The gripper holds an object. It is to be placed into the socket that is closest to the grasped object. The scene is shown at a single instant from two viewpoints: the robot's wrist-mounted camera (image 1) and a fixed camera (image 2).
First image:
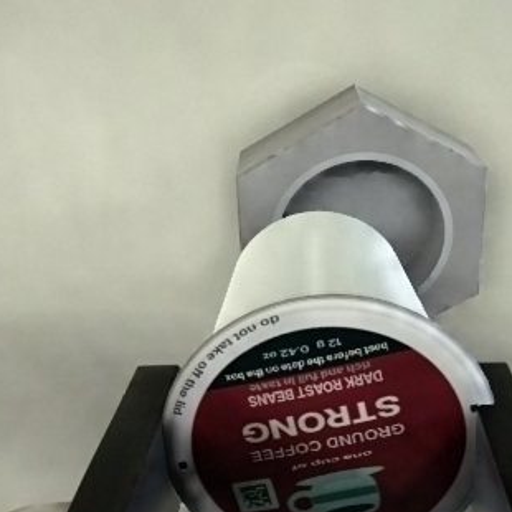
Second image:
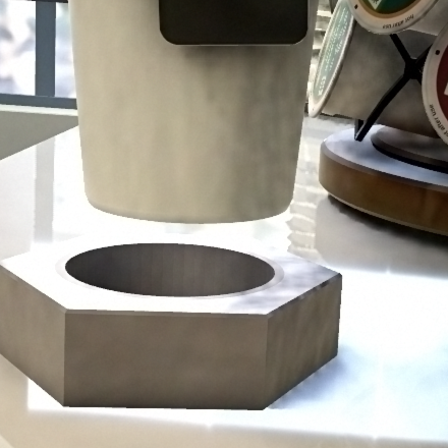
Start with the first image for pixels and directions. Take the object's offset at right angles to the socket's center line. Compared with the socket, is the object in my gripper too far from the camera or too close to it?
It's too far from the camera.

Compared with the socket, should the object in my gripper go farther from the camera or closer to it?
It should go closer to the camera.

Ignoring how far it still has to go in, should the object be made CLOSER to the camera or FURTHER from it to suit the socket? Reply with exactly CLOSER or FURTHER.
CLOSER

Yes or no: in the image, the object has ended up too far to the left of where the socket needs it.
Yes

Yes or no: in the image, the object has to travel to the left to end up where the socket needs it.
No
